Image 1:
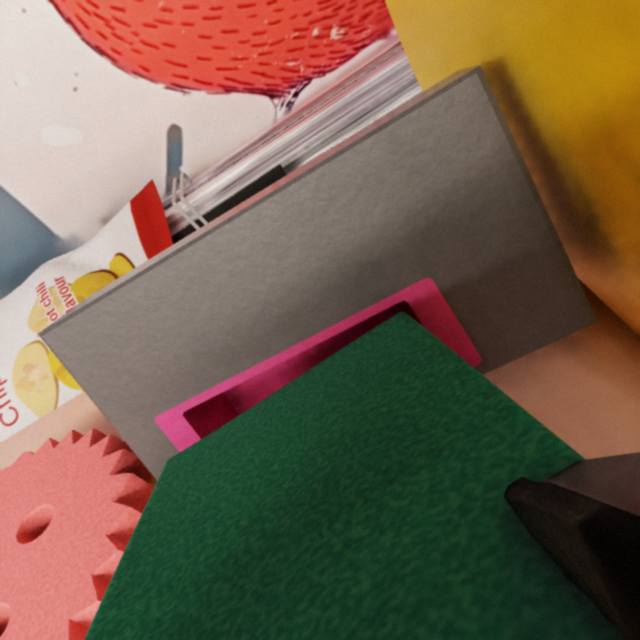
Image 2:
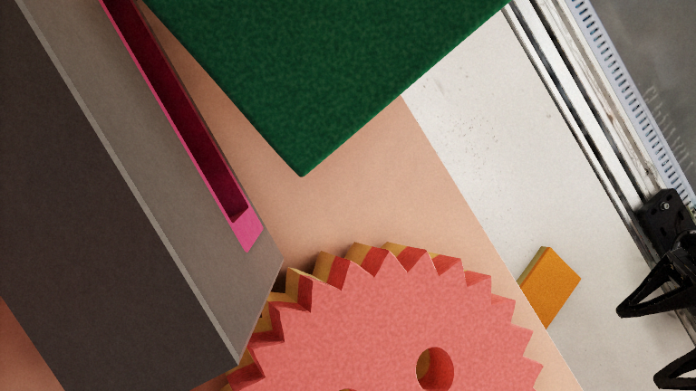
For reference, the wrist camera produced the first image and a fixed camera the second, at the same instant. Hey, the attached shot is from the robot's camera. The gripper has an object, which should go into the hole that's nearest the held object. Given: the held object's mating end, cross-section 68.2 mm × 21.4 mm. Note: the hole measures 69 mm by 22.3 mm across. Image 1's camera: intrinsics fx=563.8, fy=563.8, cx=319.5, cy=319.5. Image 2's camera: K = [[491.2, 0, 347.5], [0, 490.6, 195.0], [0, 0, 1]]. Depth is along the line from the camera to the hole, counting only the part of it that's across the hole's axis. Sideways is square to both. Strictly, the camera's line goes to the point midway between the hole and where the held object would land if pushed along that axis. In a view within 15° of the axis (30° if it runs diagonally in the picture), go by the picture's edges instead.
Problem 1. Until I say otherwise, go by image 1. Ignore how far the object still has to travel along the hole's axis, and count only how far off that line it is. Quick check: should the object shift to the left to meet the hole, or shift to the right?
It should shift to the left.
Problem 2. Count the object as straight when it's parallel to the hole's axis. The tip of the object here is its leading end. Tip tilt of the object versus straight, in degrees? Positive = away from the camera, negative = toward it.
+12°
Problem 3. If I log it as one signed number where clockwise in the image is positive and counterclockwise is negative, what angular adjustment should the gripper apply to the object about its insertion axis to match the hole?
2°
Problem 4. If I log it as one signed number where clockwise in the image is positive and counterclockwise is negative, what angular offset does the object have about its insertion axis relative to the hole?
-2°
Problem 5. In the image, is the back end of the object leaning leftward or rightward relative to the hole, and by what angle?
Rightward, 6°
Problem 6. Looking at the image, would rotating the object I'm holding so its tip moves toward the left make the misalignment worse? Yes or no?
Yes
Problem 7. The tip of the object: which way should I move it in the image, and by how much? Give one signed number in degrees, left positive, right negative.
-6°
